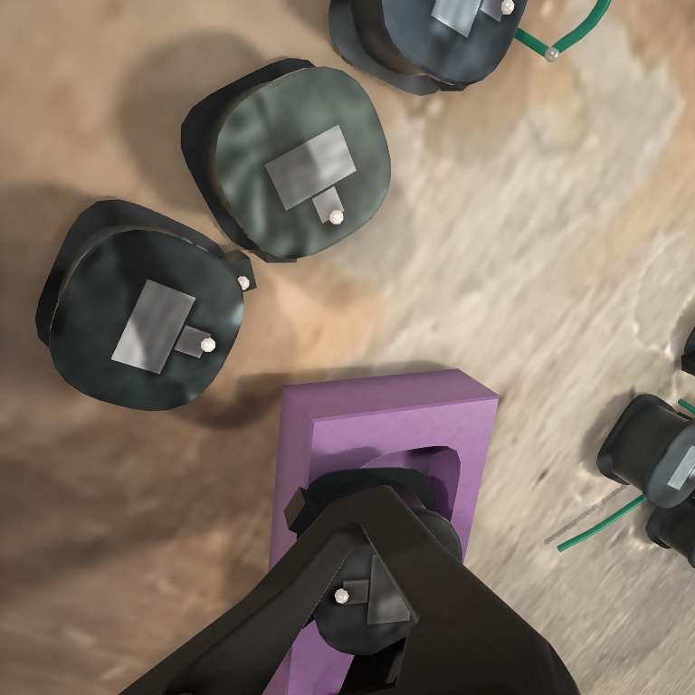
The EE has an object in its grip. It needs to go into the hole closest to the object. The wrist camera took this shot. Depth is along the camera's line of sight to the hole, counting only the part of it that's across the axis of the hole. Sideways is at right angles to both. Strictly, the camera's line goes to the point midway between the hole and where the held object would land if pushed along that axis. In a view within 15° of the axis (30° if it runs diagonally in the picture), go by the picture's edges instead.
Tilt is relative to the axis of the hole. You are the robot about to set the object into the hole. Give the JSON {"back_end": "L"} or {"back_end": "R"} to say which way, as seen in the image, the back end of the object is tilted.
{"back_end": "L"}
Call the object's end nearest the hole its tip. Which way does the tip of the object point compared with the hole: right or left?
Right
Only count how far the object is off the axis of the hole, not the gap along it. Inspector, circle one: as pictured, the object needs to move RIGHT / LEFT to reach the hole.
Right
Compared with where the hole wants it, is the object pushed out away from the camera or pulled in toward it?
Pulled in
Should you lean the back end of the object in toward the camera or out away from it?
away
